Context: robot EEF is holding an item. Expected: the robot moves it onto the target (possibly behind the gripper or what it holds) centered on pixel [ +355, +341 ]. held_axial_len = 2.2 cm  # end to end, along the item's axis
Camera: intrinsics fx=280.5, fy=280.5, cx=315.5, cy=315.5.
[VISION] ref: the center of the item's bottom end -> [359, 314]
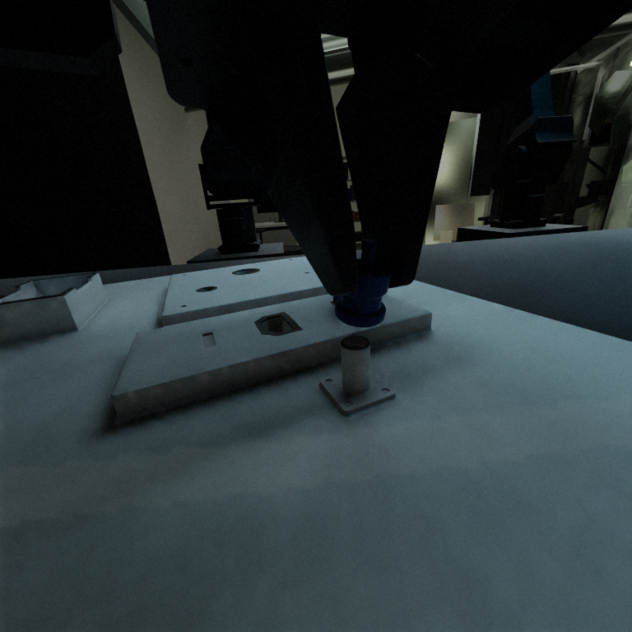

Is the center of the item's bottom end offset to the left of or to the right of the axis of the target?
Right
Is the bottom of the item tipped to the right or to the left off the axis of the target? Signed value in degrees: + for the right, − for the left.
-7
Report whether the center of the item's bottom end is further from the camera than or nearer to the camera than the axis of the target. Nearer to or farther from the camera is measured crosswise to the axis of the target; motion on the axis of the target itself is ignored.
Further
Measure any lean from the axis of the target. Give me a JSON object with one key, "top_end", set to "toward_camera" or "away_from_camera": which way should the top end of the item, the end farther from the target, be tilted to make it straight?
{"top_end": "away_from_camera"}
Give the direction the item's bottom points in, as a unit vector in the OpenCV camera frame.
[-0.04, 0.85, 0.52]
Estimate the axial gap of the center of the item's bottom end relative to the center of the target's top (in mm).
6.0 mm
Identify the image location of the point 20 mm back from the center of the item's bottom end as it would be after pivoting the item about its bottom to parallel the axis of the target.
[358, 245]
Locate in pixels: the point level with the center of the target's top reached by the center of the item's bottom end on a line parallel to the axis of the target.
[359, 333]
